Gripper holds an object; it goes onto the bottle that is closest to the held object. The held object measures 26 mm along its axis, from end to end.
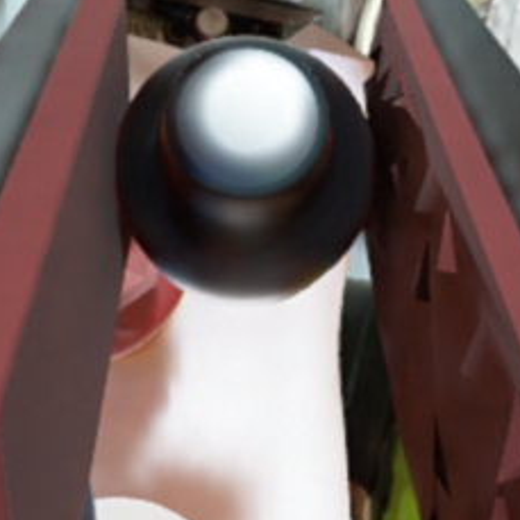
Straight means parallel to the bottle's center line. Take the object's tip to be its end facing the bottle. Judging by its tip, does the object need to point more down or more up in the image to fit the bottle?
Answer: up
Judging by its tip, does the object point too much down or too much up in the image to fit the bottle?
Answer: down
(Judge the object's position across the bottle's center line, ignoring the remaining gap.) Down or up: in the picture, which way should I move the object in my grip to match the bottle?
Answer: down
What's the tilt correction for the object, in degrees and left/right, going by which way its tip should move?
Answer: 17° left
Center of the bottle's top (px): (104, 250)
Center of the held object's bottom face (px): (242, 192)
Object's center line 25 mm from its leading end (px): (246, 128)
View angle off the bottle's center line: 10 degrees
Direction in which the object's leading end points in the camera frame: [0.03, 0.27, 0.96]
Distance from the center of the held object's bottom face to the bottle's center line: 8.8 mm
